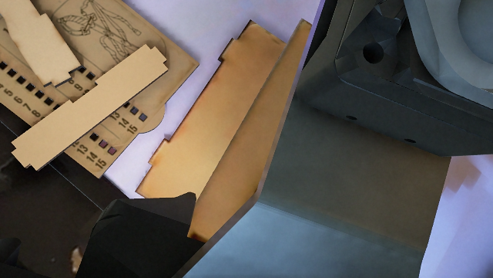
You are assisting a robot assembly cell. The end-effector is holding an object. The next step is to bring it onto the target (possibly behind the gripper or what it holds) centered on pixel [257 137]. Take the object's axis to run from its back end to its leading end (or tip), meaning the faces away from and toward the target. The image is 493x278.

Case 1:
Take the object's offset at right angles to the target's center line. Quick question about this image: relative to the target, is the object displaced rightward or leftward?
It's displaced leftward.
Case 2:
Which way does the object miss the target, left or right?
left
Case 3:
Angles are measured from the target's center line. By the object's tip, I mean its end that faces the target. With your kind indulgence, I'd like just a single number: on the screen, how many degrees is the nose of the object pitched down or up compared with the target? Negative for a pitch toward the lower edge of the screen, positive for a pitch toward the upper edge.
-5°
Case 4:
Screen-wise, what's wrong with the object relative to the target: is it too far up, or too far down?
It's too far down on the screen.
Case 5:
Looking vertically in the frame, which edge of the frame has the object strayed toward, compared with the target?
The bottom edge
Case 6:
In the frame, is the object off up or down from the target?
down
